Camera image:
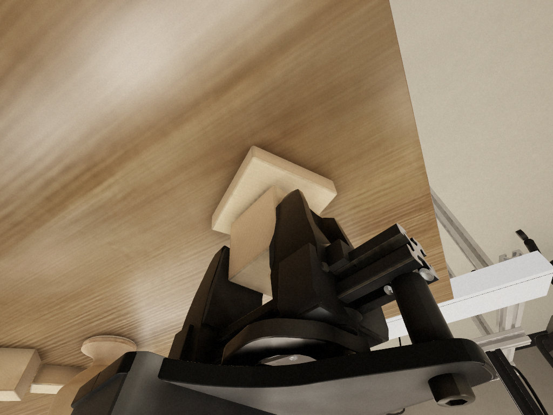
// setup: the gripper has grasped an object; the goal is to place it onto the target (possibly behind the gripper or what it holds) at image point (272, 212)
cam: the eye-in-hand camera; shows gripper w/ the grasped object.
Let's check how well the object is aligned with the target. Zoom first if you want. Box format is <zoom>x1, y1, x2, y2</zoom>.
<zoom>140, 40, 360, 260</zoom>
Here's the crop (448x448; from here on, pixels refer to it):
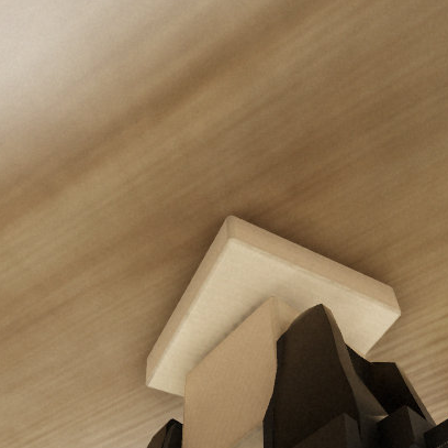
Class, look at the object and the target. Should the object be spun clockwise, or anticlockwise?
anticlockwise
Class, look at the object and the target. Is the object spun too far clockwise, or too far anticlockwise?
clockwise
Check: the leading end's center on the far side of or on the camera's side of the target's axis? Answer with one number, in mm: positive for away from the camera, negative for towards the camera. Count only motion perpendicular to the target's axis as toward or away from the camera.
1.9
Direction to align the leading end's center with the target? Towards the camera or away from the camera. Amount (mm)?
1.9 mm towards
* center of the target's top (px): (269, 351)
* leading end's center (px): (275, 366)
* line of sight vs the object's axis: 46 degrees
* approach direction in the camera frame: [-0.09, -0.68, 0.73]
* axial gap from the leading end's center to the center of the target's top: 3.1 mm
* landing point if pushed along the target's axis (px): (274, 356)
